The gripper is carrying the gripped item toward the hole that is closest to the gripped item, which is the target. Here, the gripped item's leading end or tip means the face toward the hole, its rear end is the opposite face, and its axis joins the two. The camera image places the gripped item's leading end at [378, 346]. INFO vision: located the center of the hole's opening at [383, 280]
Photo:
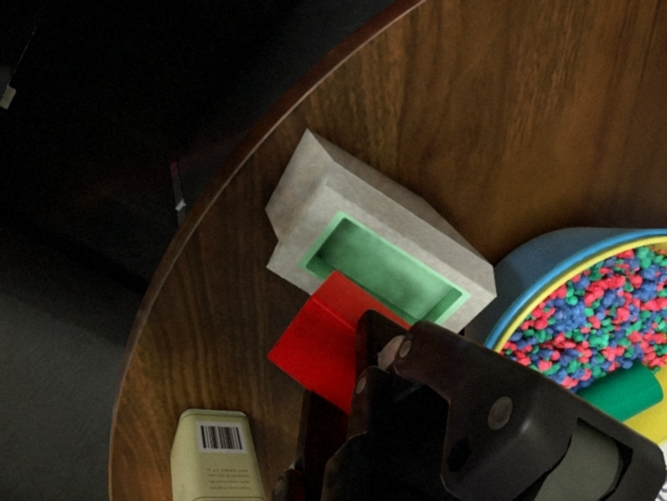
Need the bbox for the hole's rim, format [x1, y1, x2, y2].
[304, 216, 463, 337]

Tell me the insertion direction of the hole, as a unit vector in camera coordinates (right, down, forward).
[0.15, -0.52, 0.84]

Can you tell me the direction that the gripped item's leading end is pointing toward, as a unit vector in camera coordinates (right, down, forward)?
[0.27, -0.26, 0.93]

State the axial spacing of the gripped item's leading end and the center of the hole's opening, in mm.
43 mm

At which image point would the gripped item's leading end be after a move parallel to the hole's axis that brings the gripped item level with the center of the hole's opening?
[387, 280]

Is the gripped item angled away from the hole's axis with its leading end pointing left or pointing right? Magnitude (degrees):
Right, 8.1 degrees

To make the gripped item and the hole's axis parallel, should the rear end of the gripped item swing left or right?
Right

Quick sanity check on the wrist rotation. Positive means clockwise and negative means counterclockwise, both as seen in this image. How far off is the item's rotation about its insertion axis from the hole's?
-2.0°

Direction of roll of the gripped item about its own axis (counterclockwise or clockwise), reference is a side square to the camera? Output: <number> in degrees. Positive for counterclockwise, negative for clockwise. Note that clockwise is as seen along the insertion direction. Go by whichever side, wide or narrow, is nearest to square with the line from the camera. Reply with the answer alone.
-12.0

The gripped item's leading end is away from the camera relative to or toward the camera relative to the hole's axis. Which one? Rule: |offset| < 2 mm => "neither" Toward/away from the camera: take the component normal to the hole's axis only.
neither

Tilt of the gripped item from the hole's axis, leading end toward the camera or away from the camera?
Away

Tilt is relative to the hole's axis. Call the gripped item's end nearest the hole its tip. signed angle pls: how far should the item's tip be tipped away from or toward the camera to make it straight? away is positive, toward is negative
-14.9°

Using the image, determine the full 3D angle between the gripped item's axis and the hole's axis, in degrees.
16.9 degrees
